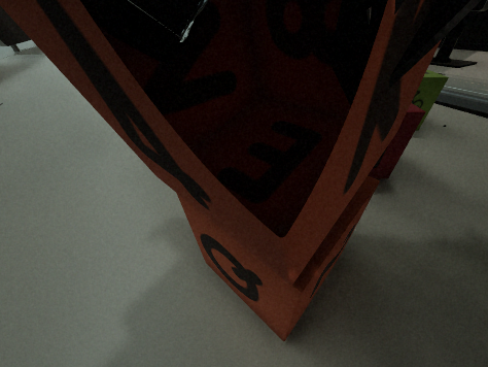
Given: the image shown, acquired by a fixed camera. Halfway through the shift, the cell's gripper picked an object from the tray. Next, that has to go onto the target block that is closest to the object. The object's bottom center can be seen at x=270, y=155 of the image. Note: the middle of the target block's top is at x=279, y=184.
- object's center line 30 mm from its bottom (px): x=247, y=16
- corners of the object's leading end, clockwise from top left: x=156, y=176, x=260, y=95, x=397, y=132, x=291, y=286
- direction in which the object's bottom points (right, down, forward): [0.16, 0.57, 0.81]
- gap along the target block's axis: 12 mm
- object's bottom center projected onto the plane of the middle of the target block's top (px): x=269, y=187
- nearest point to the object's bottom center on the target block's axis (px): x=281, y=152
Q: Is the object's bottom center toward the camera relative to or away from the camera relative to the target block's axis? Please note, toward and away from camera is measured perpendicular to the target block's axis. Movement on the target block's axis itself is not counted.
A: toward
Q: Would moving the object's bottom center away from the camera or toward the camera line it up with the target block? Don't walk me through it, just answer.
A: away
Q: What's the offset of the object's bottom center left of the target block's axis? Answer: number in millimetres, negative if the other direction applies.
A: +3
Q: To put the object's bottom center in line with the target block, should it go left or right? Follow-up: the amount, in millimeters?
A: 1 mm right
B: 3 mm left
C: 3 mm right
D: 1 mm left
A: C
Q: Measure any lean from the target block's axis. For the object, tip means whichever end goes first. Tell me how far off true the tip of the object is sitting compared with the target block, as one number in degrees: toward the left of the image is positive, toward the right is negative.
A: -8°
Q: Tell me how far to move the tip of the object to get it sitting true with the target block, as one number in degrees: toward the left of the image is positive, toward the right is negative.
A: 8°
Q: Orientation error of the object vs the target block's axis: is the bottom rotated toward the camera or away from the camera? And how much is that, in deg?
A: away, 12 degrees
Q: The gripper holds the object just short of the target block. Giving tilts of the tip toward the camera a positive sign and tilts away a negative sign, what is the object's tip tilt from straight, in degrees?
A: -12°
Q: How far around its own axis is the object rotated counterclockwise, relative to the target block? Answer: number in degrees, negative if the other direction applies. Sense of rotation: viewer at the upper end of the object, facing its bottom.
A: 0
